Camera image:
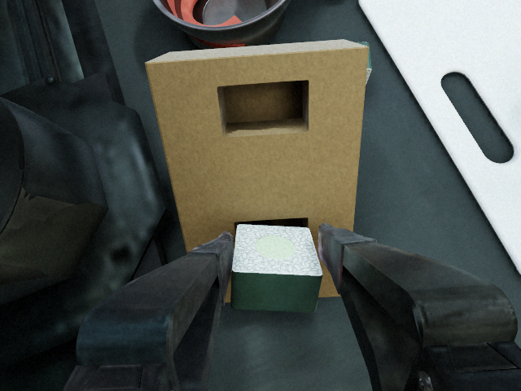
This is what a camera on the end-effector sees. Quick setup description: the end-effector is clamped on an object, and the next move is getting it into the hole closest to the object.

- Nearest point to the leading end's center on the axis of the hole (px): [272, 240]
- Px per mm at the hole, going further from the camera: 1.6
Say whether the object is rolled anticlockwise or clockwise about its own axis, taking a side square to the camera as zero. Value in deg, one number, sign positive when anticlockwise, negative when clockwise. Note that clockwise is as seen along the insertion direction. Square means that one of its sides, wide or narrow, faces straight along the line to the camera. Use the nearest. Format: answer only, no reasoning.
-8
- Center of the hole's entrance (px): [271, 237]
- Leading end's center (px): [271, 242]
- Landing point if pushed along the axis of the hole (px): [271, 239]
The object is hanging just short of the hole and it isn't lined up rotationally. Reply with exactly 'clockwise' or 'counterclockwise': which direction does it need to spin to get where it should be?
counterclockwise
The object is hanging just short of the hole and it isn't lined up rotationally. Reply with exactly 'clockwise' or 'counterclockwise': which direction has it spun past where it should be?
clockwise
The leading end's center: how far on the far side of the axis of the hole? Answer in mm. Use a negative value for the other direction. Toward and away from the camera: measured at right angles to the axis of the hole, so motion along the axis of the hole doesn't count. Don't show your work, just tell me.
1.6
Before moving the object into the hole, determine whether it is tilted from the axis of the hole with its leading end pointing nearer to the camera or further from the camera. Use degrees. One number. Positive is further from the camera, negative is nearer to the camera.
3
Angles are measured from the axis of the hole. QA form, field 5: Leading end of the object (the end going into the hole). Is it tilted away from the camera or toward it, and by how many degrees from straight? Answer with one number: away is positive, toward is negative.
3°
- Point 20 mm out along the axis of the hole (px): [273, 262]
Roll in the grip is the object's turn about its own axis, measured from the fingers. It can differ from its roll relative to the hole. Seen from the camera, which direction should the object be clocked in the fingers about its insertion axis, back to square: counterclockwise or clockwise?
counterclockwise
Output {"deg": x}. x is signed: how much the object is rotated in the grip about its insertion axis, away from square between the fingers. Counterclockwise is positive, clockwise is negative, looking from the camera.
{"deg": -7}
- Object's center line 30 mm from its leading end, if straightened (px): [274, 284]
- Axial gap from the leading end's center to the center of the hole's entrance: 2.5 mm
